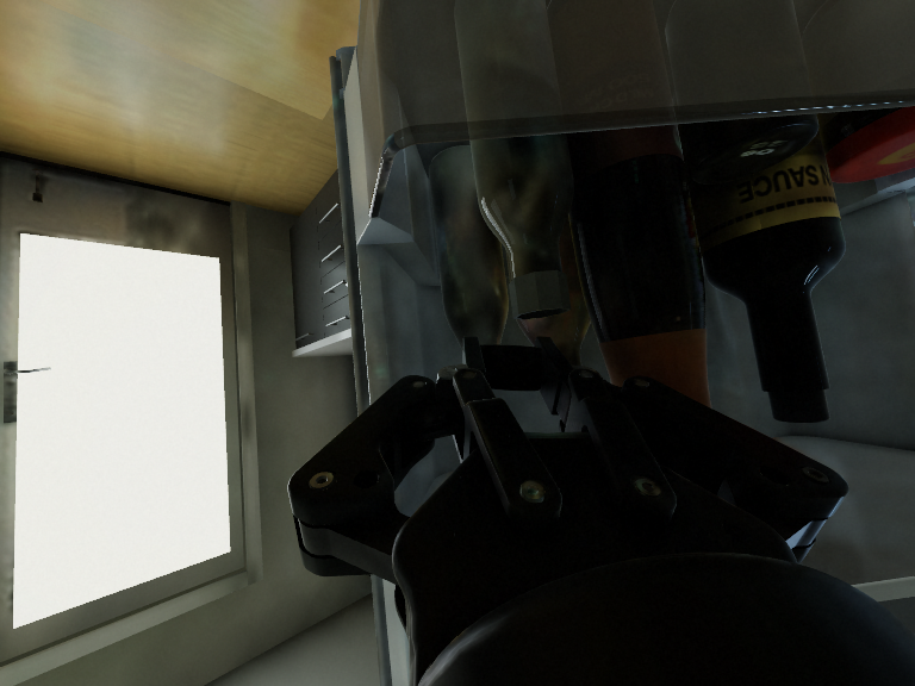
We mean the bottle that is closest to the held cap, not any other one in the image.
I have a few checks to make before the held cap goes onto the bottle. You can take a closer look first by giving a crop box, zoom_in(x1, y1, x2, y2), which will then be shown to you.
zoom_in(410, 220, 630, 440)
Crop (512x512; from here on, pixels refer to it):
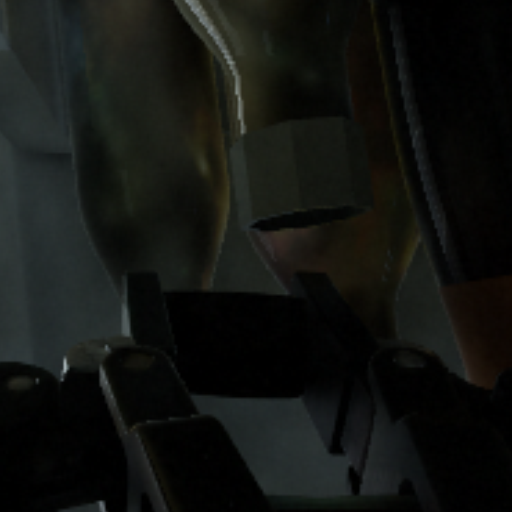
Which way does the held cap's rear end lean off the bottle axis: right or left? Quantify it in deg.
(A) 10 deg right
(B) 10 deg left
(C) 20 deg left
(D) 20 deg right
B
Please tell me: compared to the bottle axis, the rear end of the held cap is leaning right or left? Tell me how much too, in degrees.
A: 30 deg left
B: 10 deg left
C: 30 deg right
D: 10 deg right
B
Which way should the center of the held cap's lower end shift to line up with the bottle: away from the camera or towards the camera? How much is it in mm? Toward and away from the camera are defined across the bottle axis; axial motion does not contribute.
Hard to tell from this view: somewhere between 9.0 mm towards and 6.0 mm away. I'd look again from closer, or from another side.
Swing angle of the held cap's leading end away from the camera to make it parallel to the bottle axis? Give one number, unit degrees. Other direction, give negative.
1
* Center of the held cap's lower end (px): [232, 294]
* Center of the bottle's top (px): [305, 219]
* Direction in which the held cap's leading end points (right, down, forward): [0.05, -1.00, 0.04]
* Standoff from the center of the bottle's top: 12.1 mm
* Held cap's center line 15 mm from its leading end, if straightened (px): [242, 367]
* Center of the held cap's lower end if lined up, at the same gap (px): [314, 281]
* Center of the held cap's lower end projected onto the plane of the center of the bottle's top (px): [224, 236]
